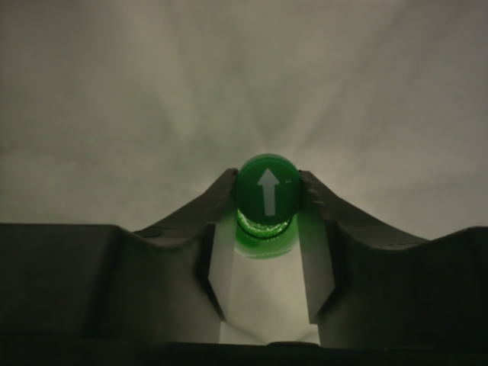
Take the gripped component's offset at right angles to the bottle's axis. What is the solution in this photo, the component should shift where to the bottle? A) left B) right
A
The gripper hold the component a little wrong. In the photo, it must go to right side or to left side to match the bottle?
Left side
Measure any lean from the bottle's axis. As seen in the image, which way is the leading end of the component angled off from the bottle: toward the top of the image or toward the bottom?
top
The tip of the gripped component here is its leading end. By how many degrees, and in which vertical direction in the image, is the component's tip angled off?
20.2° up
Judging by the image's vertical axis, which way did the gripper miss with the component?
Up
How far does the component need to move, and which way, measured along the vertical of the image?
8.6 mm toward the bottom
